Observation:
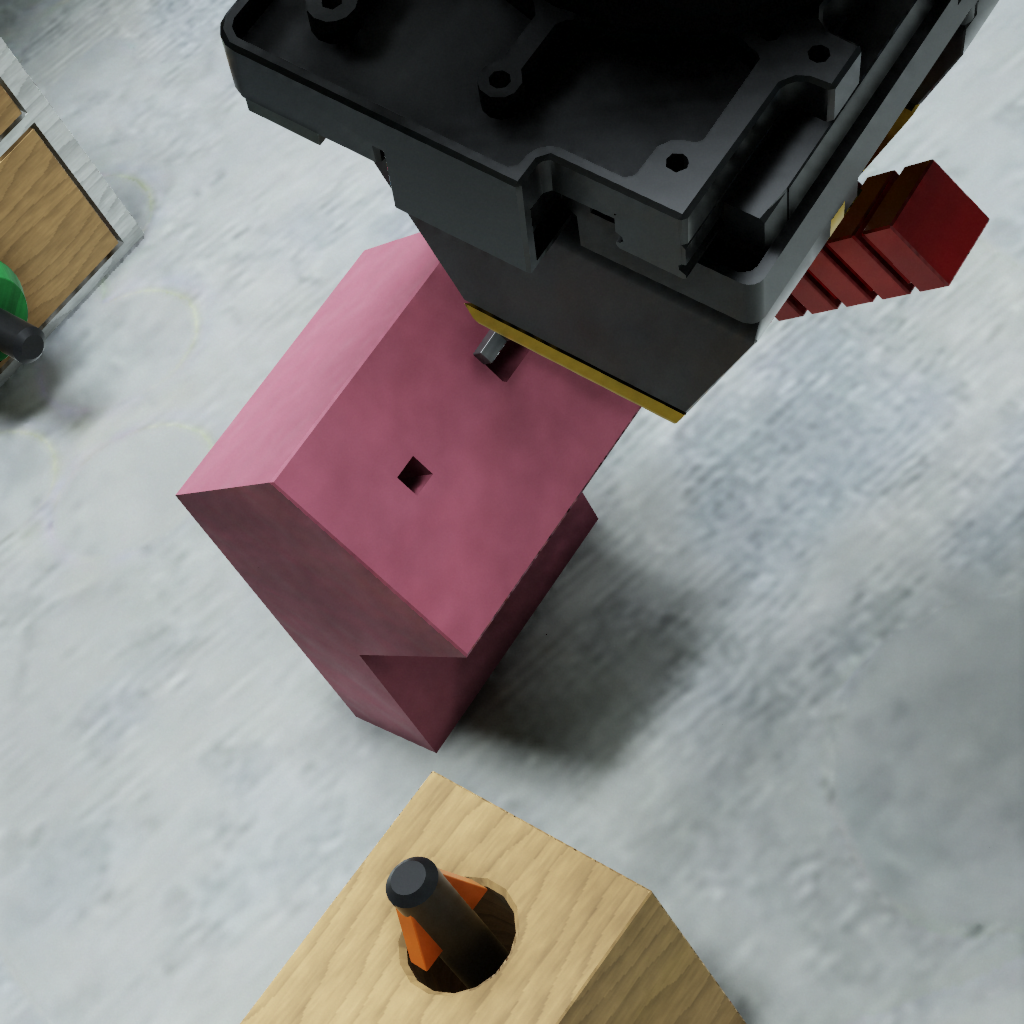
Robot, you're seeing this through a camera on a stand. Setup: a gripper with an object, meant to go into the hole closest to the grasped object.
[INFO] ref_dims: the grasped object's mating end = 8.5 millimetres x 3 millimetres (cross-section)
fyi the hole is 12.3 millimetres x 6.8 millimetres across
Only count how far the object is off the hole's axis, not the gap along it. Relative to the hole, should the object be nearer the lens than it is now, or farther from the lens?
Farther

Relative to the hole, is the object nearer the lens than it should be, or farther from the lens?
Nearer

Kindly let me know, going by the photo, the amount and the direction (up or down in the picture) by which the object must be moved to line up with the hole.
Down, 1 mm
